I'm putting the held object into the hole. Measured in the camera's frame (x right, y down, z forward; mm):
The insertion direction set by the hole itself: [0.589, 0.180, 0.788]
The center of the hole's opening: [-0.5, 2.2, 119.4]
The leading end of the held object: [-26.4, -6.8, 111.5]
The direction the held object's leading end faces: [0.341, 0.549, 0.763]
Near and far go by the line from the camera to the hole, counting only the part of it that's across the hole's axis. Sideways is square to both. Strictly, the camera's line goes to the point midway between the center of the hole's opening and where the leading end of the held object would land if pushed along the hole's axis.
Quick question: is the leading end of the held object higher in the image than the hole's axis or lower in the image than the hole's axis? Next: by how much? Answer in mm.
higher, 1.4 mm
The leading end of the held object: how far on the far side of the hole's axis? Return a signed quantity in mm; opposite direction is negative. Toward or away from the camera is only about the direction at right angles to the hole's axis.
+16.7
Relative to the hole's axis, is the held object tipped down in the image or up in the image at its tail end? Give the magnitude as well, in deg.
up, 25 degrees
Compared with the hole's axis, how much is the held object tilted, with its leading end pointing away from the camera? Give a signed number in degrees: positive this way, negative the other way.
+6
